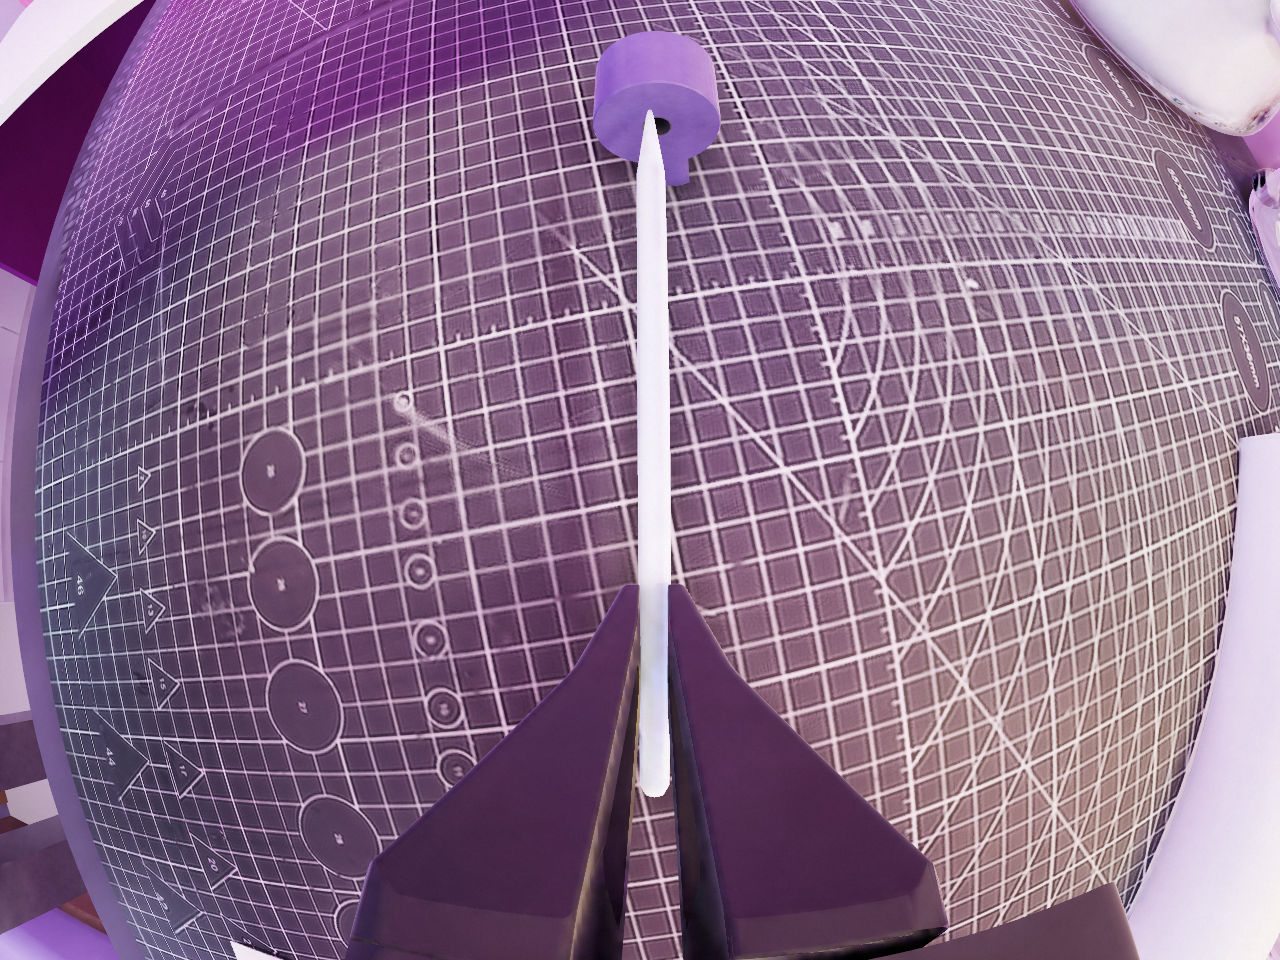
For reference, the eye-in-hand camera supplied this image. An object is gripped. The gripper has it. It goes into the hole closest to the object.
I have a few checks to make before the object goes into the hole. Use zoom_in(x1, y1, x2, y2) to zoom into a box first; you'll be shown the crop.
zoom_in(560, 60, 720, 220)
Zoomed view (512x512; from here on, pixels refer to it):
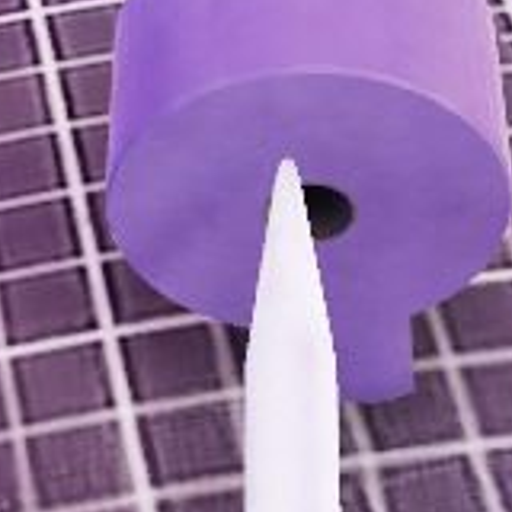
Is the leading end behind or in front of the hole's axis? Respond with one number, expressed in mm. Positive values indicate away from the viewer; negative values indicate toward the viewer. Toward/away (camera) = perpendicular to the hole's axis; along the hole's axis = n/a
-9.0
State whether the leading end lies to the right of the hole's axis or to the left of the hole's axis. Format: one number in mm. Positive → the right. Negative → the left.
-1.6
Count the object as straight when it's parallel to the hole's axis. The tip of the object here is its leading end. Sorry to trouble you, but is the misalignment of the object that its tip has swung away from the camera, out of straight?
No
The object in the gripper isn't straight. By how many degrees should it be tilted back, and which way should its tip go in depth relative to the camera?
7.1°, tip away from the camera
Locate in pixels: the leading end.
(287,162)
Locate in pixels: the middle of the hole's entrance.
(310,213)
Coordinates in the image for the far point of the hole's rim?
(311,241)
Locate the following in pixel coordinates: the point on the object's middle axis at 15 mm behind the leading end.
(290,323)
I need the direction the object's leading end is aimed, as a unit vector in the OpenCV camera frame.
[-0.01, -1.00, 0.01]
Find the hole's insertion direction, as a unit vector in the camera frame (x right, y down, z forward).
[-0.01, -0.99, 0.14]
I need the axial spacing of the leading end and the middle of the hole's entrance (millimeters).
3.0
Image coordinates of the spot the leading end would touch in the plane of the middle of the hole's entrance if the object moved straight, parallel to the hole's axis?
(286,135)
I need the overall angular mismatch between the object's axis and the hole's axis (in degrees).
7.1
